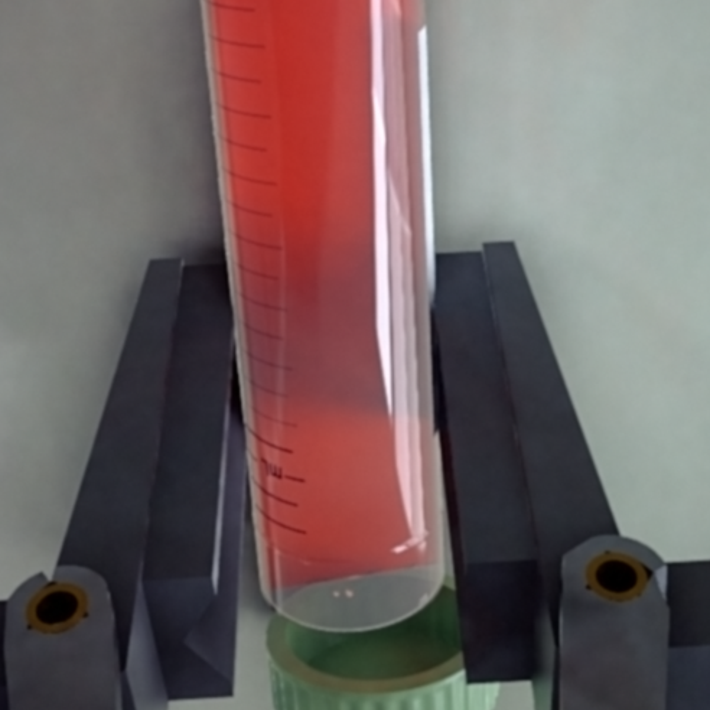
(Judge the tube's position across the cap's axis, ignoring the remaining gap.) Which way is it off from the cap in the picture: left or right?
Left
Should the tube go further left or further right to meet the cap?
right
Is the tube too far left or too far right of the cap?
left
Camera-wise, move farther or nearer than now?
Nearer
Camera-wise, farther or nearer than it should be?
Farther
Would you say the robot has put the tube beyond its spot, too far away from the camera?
Yes
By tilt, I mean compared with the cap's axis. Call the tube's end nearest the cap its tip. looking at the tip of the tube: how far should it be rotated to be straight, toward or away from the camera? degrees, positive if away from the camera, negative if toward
-7.4°
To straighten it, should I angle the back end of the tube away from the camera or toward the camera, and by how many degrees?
Away from the camera, 7.4 degrees
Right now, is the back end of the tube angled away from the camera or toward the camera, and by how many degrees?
Toward the camera, 7.4 degrees
